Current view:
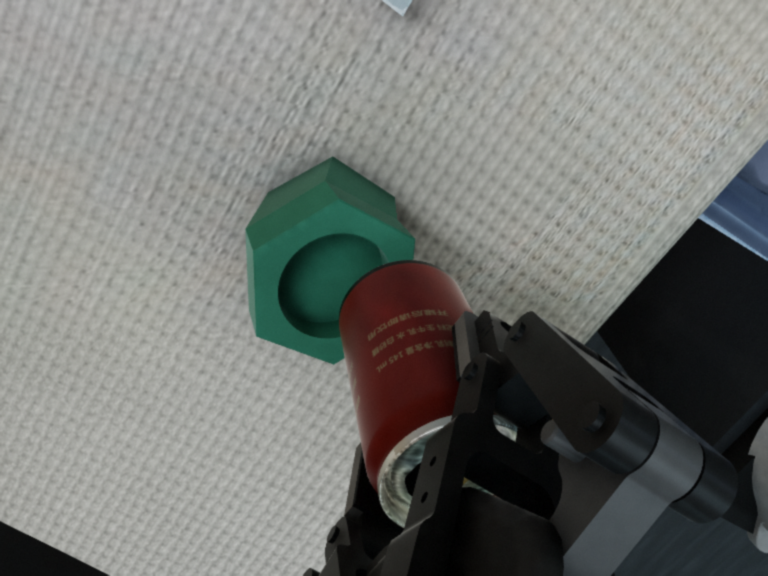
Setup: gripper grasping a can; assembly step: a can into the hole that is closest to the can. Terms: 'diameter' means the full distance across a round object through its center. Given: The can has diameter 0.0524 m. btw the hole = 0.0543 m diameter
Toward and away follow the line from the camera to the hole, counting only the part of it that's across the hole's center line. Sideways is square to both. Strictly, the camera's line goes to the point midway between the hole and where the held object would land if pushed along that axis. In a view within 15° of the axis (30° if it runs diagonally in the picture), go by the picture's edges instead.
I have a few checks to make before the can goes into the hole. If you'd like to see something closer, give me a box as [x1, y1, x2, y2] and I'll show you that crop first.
[210, 170, 540, 500]
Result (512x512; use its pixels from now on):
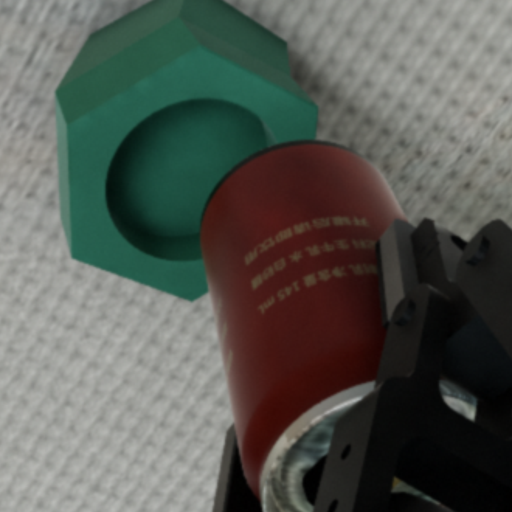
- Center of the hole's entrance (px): (196,183)
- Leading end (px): (297,225)
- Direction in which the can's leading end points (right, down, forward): [-0.17, -0.52, 0.84]
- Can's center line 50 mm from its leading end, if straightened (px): (374,335)
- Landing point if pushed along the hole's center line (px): (251,159)
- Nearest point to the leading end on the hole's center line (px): (235,252)

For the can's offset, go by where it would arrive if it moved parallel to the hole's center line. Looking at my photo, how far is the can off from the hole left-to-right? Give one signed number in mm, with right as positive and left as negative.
+17.6 mm

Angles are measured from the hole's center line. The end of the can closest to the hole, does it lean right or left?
It leans right.

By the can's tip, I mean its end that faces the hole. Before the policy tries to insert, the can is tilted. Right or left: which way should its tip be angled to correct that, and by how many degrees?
Left, 9 degrees
